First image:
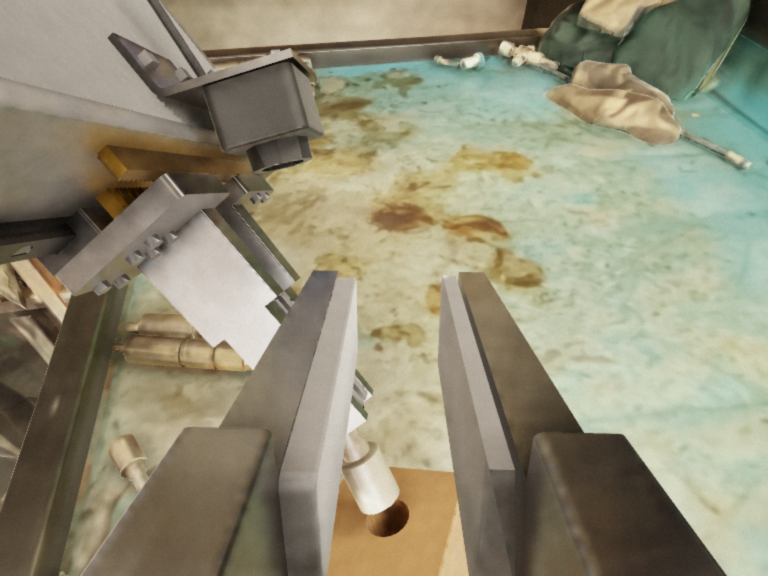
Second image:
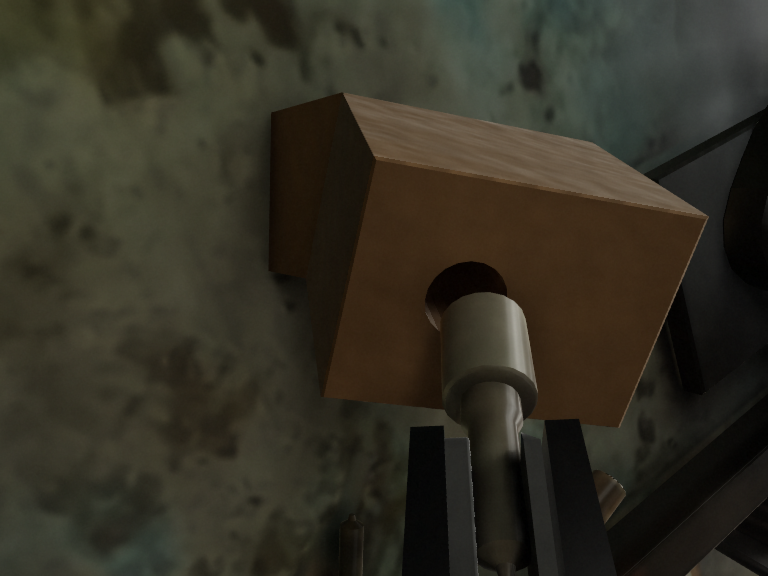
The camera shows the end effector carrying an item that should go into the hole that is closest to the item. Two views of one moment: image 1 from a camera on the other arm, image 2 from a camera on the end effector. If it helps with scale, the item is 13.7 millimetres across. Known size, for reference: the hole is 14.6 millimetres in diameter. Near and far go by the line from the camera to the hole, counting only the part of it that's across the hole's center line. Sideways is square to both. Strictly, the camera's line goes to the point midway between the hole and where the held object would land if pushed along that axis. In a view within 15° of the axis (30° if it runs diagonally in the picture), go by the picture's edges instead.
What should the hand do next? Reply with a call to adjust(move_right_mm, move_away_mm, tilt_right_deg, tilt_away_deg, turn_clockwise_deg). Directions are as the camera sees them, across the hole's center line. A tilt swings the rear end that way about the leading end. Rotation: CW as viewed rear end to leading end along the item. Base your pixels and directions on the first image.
adjust(0.3, 0.5, 7, -15, 0)
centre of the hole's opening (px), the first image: [387, 517]
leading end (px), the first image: [380, 499]
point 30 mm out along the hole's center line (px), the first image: [362, 447]
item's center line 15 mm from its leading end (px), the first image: [360, 460]
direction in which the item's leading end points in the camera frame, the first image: [0.41, 0.90, 0.16]
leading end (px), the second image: [482, 323]
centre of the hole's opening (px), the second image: [466, 300]
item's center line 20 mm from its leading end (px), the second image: [491, 416]
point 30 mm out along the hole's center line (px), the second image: [520, 398]
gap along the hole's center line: 8.6 mm
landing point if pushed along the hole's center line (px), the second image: [469, 300]
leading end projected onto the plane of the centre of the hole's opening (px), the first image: [387, 518]
